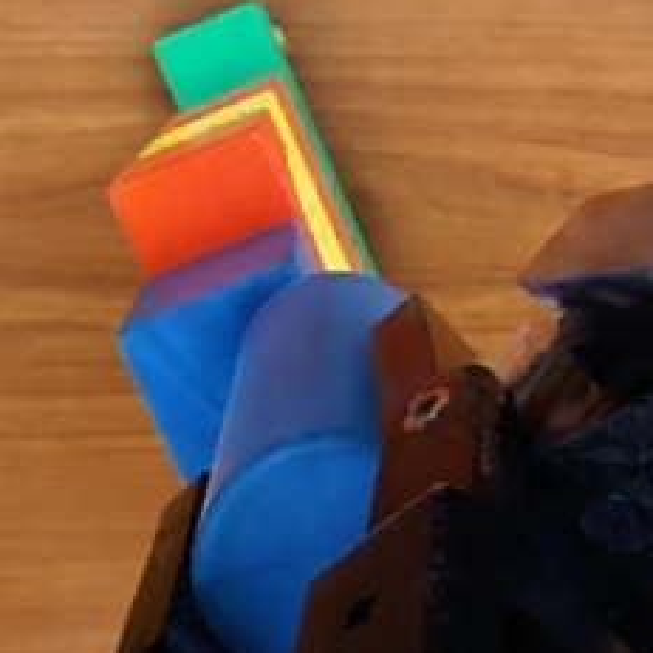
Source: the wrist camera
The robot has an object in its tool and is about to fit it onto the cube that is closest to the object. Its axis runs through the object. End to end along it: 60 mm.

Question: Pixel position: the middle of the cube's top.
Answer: (240, 384)

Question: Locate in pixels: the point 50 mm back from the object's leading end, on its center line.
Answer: (337, 525)

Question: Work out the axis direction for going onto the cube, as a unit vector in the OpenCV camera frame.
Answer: [-0.04, -0.22, 0.97]

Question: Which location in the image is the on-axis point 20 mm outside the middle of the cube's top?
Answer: (230, 440)

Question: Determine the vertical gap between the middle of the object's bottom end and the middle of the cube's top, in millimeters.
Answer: 0.7 mm

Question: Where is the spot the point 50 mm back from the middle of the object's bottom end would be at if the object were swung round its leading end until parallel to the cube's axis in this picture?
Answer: (346, 531)

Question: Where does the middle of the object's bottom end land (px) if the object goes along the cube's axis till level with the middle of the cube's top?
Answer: (338, 364)

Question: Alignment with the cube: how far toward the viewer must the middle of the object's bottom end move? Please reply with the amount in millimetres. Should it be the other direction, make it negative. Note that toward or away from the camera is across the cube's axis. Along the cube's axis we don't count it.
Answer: -4.2

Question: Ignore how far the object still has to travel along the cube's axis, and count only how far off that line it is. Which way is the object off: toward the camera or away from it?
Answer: Toward the camera, 4.2 mm.

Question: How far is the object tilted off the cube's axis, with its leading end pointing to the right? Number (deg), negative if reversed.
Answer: 1.1
